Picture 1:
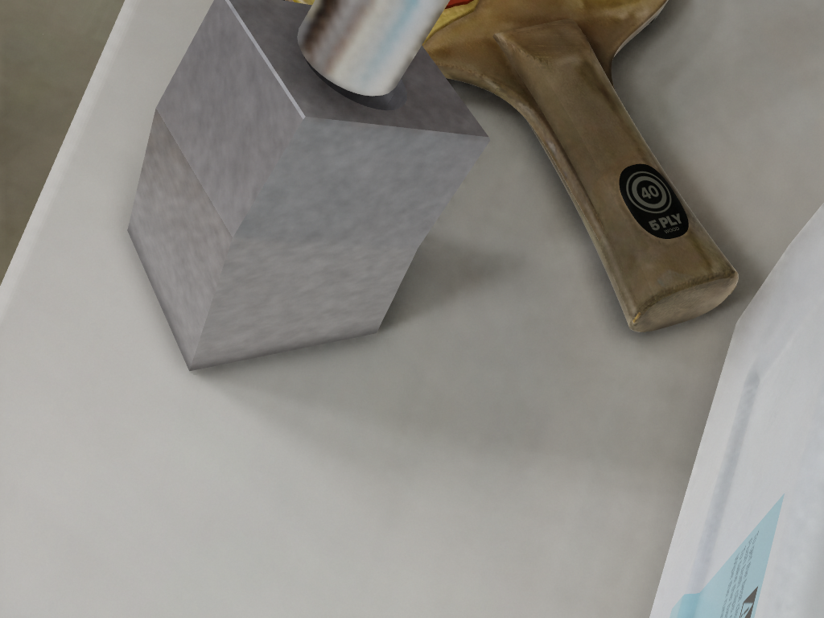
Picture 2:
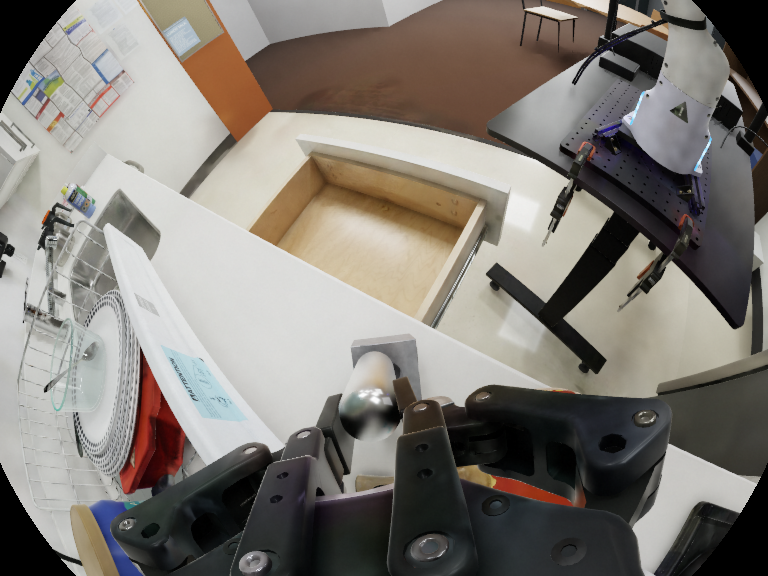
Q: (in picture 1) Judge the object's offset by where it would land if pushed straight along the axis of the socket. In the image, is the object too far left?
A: Yes
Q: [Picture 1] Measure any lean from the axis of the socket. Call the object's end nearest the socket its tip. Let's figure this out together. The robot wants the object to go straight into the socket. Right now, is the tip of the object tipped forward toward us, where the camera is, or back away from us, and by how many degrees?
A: Back away from us, 2 degrees.
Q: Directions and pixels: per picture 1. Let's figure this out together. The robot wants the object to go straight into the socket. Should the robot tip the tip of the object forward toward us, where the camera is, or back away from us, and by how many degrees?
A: Forward toward us, 2 degrees.
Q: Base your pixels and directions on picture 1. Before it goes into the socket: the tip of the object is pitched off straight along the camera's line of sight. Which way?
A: Away from the lens
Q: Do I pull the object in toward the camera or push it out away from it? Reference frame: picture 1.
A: Push it out away from the camera, 10.5 mm.
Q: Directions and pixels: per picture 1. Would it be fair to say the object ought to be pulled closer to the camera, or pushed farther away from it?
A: pushed
